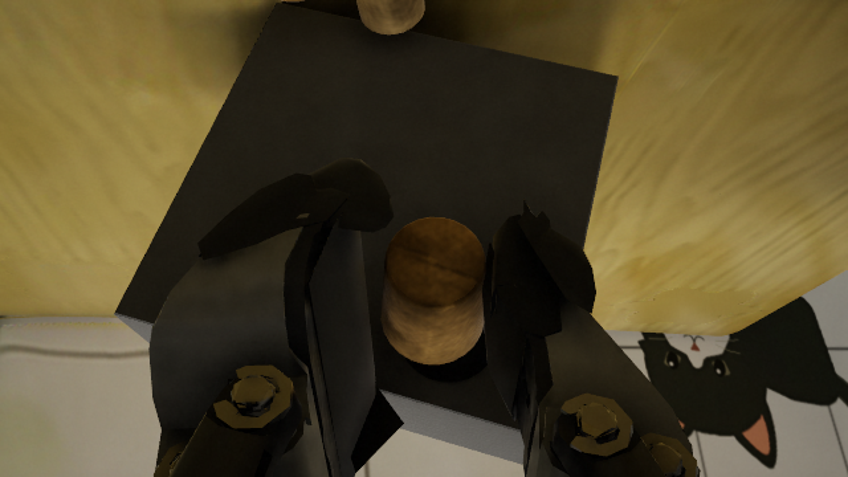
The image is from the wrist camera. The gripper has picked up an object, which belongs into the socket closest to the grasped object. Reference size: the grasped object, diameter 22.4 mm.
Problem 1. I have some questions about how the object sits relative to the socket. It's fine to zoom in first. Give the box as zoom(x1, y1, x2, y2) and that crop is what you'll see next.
zoom(340, 190, 590, 440)
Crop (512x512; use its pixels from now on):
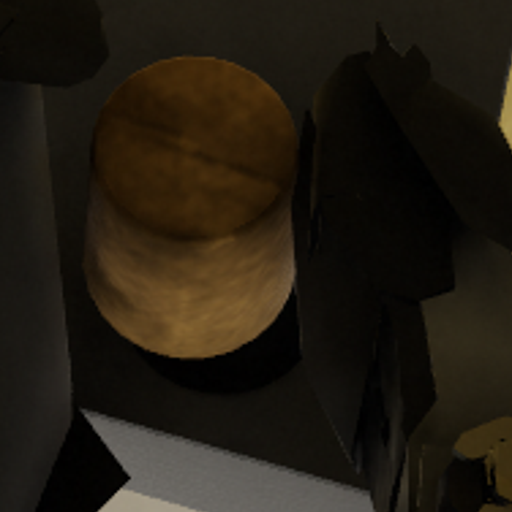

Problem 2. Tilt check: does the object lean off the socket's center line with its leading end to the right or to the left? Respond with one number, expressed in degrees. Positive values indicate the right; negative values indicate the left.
0

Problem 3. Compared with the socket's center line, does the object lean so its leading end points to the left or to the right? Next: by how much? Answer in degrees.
0°

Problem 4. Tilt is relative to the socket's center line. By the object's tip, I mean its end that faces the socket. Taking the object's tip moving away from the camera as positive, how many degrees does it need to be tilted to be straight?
-2°

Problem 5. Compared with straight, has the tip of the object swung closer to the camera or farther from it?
farther

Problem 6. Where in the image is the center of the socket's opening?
(221, 293)

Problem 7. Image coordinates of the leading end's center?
(189, 255)

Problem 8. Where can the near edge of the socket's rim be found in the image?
(216, 394)

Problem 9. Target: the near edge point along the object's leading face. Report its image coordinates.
(183, 360)

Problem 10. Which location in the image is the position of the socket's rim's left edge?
(118, 287)

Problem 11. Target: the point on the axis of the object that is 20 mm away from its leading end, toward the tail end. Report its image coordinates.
(192, 188)

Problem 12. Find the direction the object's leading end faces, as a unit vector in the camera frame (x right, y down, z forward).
[0.00, 0.41, 0.91]

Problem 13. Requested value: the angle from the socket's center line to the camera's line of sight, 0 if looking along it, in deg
18

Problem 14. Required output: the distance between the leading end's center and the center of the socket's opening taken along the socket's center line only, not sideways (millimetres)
12.5

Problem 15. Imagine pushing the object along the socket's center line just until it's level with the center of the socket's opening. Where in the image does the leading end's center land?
(188, 292)

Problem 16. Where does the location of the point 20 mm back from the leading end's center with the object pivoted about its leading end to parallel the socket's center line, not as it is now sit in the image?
(191, 182)
